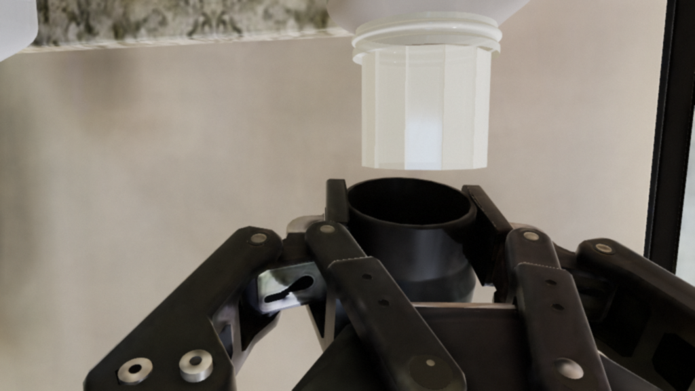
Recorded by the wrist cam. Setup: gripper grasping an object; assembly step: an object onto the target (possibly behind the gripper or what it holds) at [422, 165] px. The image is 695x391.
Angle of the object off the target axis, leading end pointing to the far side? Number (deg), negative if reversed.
-14
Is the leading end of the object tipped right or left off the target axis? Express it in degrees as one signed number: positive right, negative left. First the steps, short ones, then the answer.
Leading end at (408, 198)
30 mm back along its center line: (402, 271)
If it were straight, that would be at (406, 280)
The difference has a component of 4.8 px left
At about 2.74 px/mm, that's 4.8 / 2.74 = 1.8 mm
Its tail end leans asin(1.8 / 30) = 3° that way, so its leading end points right
Final answer: 3
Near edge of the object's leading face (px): (405, 227)
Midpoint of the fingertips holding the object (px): (401, 202)
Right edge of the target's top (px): (486, 166)
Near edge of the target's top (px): (423, 170)
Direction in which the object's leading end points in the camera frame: [0.02, -0.93, -0.37]
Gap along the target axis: 11.6 mm
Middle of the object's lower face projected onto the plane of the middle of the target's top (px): (408, 165)
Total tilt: 14°
